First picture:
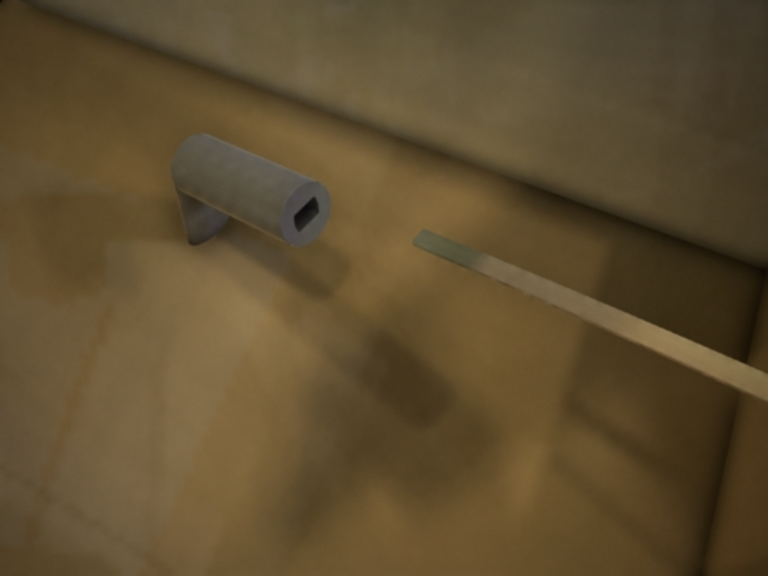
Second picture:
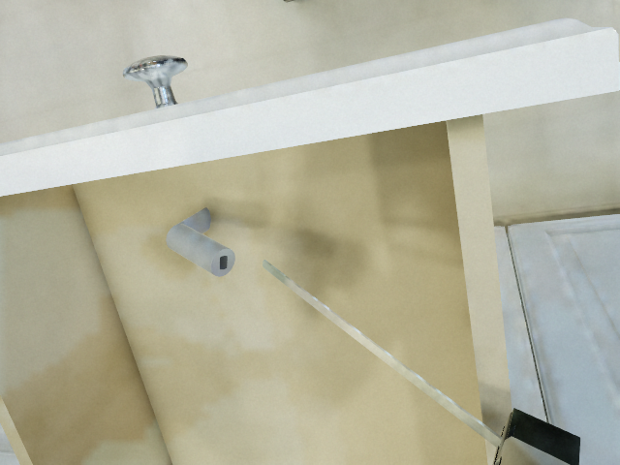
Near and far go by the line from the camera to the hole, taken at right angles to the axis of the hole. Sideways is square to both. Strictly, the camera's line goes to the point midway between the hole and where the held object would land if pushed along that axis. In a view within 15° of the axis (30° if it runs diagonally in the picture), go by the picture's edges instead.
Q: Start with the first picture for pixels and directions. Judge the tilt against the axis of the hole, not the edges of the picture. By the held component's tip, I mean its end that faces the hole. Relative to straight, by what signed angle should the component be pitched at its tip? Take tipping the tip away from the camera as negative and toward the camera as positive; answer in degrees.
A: +7°
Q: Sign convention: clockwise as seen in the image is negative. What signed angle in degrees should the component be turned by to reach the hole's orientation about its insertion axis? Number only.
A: -7
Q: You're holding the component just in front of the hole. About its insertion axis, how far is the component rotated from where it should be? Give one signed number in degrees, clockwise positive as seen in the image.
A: -7°
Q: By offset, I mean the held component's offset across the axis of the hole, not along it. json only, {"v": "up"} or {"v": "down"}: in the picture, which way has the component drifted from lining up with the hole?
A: {"v": "up"}
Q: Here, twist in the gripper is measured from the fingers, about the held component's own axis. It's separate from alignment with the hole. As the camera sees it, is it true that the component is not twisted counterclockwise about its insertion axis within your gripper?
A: No
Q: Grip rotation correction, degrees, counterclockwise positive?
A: -7°
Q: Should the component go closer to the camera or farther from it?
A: Closer
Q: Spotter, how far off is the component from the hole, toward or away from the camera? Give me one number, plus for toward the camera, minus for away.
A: -8 mm
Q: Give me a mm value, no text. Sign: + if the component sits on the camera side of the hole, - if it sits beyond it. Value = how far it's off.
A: -8
